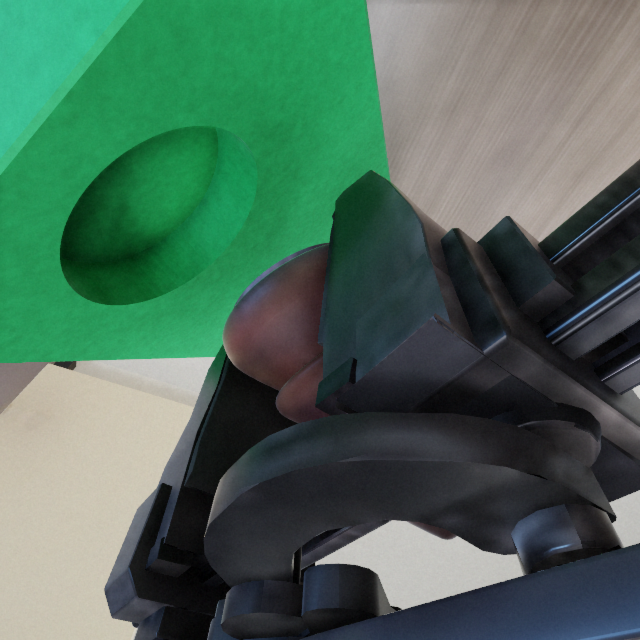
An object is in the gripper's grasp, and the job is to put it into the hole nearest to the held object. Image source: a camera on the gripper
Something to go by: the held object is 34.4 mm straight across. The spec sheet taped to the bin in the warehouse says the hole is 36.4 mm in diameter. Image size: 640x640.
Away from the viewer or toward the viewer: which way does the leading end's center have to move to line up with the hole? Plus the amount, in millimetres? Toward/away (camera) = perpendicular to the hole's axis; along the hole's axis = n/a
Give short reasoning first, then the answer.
Leading end at (292, 289), hole at (173, 226)
Gap along the axis ≈ 17.2 mm
Pushed straight in, it lands at (237, 233)
Its miss has a component of 47.5 px away from the viewer
Scale that way ≈ 2.92 px/mm
Offset = 47.5 / 2.92 = 16.3 mm
Answer: 16.3 mm toward
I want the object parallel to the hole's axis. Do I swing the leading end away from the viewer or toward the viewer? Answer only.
Toward
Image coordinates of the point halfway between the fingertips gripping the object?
(322, 298)
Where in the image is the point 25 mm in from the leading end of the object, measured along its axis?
(363, 396)
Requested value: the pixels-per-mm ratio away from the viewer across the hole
3.7
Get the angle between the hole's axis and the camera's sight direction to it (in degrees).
56
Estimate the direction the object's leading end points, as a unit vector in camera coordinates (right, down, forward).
[-0.53, -0.79, 0.30]
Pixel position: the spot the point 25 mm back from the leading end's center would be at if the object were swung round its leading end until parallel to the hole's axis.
(382, 381)
